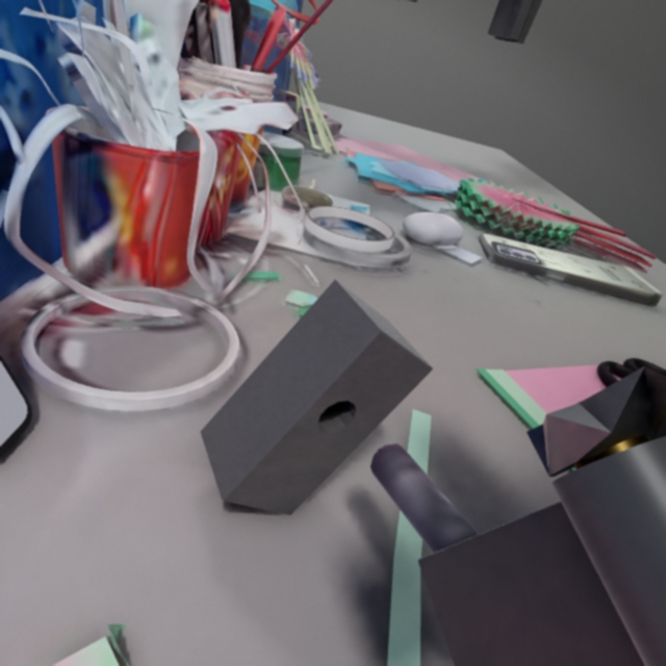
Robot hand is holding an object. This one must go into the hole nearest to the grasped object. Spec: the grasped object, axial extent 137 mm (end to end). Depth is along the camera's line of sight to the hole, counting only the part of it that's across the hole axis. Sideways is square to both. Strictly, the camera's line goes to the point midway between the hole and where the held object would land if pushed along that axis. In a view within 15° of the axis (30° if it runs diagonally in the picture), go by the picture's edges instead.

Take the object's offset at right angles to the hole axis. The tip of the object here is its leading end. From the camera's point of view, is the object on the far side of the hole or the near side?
The far side
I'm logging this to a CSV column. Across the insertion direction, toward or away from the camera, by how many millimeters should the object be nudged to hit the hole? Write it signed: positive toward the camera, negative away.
4
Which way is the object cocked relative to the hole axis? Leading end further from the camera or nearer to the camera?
further
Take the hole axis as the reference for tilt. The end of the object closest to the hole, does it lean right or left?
It leans left.
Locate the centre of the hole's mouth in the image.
(337, 416)
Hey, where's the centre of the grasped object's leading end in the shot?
(384, 455)
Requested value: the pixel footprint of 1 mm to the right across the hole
3.3
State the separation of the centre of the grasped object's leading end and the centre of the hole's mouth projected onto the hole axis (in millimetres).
18
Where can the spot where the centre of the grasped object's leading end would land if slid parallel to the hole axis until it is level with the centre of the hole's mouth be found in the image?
(355, 413)
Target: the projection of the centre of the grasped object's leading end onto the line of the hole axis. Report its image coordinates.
(364, 460)
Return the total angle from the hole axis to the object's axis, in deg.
7.0
